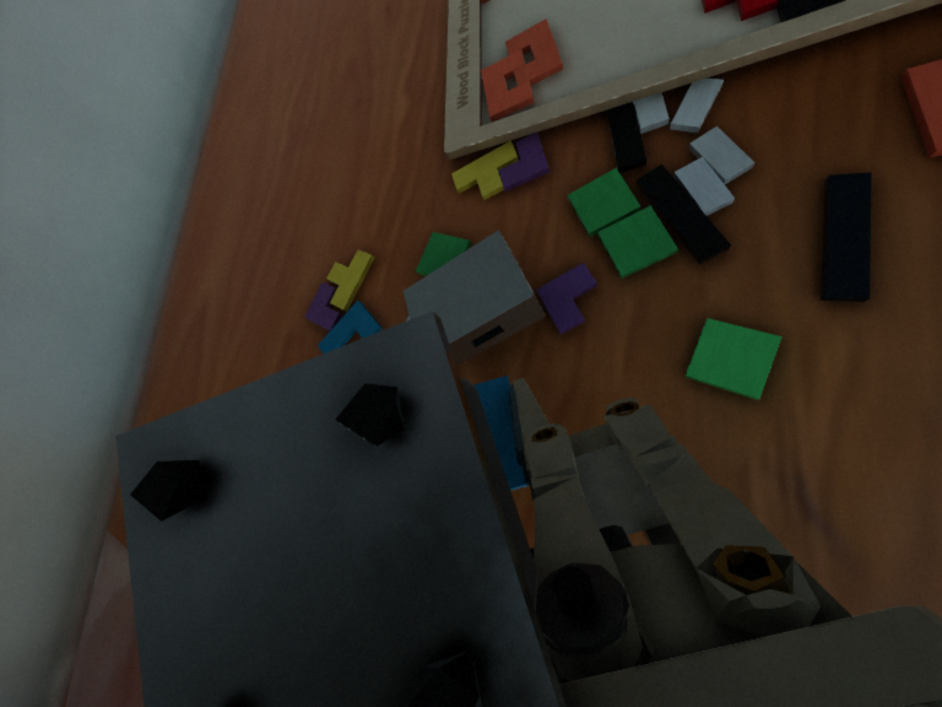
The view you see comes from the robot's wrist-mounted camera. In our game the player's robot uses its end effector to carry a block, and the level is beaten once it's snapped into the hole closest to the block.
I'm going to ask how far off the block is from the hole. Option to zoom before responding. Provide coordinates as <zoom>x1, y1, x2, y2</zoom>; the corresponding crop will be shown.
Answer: <zoom>420, 230, 660, 470</zoom>
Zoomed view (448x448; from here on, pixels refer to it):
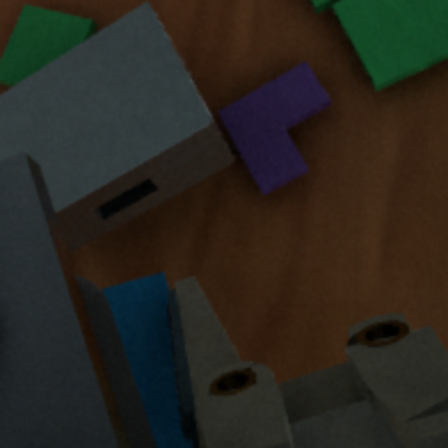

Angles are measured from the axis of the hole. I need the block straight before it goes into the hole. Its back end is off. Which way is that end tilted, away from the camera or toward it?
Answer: Away from the camera.

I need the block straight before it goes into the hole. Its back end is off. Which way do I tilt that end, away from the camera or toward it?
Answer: Toward the camera.

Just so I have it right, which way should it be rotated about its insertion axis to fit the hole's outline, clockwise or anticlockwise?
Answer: Anticlockwise

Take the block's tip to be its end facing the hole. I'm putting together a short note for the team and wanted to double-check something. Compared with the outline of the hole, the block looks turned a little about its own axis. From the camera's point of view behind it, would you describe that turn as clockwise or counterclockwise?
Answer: Clockwise

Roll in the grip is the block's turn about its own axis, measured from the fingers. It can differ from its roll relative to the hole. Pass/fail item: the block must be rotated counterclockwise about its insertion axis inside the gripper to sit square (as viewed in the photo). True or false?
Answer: True

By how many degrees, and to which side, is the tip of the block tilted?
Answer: 3.5° to the right

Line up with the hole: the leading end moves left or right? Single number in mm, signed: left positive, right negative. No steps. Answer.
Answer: -5.6

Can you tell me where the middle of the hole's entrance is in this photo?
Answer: [125, 199]

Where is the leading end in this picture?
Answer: [133, 284]

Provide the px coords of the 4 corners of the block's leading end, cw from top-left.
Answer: [101, 288], [163, 271], [164, 279], [104, 296]

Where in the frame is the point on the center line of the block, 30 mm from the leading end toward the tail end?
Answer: [170, 407]

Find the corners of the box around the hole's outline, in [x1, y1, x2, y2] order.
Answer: [93, 178, 158, 220]

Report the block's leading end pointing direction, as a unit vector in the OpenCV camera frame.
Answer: [-0.23, -0.83, 0.51]

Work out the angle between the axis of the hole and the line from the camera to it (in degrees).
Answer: 54.8°

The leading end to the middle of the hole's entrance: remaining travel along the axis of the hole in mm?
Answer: 23.1 mm

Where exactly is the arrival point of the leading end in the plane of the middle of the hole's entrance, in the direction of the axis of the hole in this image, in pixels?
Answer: [104, 207]

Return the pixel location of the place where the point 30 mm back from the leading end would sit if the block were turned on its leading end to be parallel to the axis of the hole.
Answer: [178, 402]
